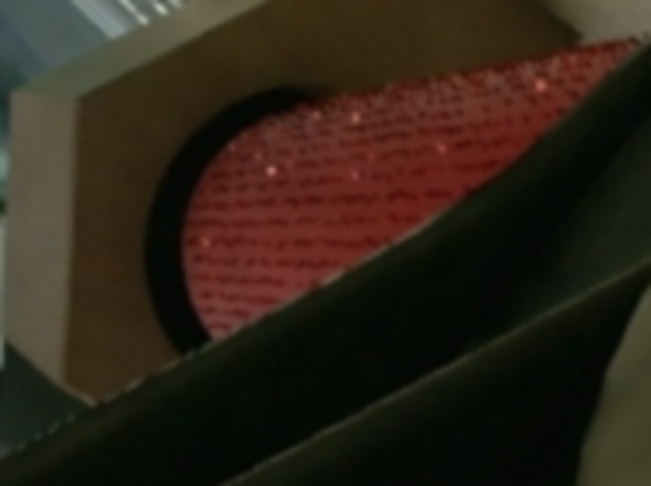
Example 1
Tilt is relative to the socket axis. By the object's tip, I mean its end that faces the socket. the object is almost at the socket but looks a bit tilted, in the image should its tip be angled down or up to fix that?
its tip should be angled up.
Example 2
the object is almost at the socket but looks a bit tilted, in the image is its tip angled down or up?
its tip is angled down.
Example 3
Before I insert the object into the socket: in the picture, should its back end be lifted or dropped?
Dropped
